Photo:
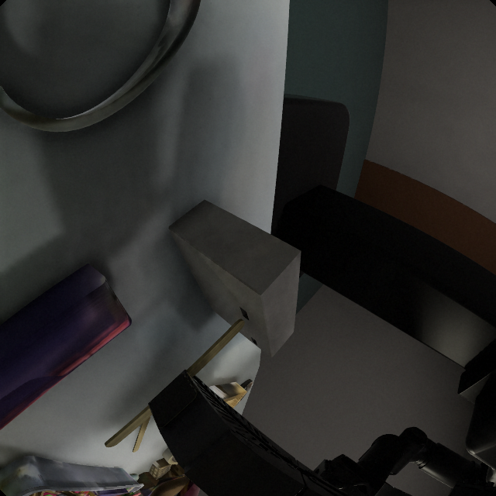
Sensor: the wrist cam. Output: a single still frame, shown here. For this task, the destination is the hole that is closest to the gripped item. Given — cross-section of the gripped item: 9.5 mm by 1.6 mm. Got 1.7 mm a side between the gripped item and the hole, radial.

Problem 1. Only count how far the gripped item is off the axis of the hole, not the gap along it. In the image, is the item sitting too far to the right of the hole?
Yes
